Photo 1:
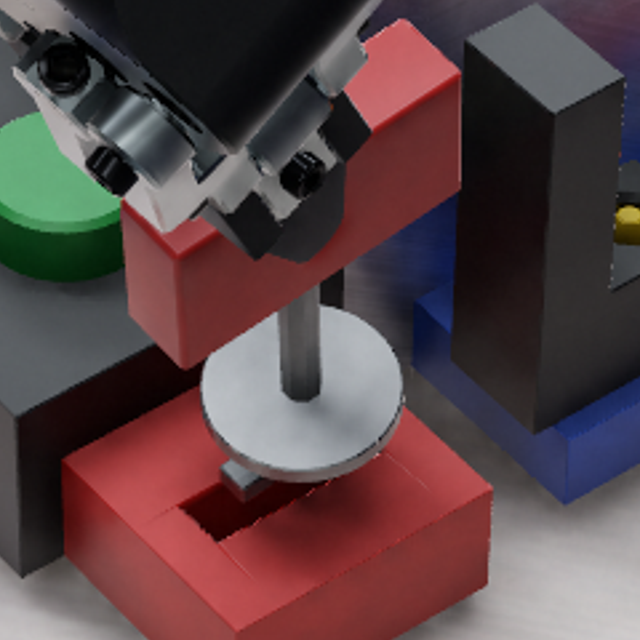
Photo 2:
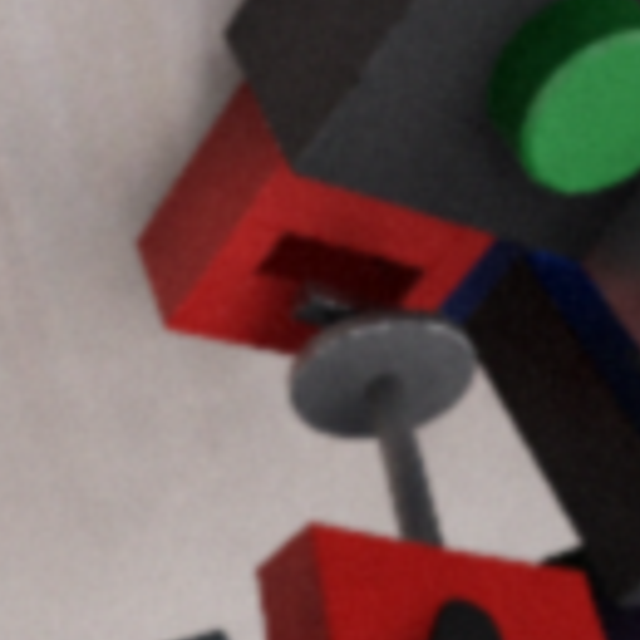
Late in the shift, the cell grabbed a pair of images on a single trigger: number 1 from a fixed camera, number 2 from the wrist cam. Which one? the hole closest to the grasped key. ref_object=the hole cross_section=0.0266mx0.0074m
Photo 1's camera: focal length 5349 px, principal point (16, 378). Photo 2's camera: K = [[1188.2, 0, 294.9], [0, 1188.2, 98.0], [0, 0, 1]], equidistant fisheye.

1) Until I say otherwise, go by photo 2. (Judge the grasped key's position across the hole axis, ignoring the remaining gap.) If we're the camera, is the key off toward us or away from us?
away from us
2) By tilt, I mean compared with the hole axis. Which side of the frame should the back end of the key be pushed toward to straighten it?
Right
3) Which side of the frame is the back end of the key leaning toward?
Left
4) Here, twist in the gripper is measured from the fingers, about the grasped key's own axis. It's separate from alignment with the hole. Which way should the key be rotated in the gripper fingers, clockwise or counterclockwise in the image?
Counterclockwise
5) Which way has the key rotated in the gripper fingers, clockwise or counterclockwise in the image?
Clockwise
